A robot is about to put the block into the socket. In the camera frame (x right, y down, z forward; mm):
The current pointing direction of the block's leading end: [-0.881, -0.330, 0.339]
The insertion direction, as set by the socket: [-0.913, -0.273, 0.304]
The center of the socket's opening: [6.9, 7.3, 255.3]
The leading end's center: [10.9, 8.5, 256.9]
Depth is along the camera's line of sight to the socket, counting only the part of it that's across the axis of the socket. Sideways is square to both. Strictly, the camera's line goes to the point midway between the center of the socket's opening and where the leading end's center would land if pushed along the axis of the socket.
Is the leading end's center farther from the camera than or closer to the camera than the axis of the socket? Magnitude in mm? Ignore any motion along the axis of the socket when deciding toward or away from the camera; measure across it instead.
Farther, 2.8 mm

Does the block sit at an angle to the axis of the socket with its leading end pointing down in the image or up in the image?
Up

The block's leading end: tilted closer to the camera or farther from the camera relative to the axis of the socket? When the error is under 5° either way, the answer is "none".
none
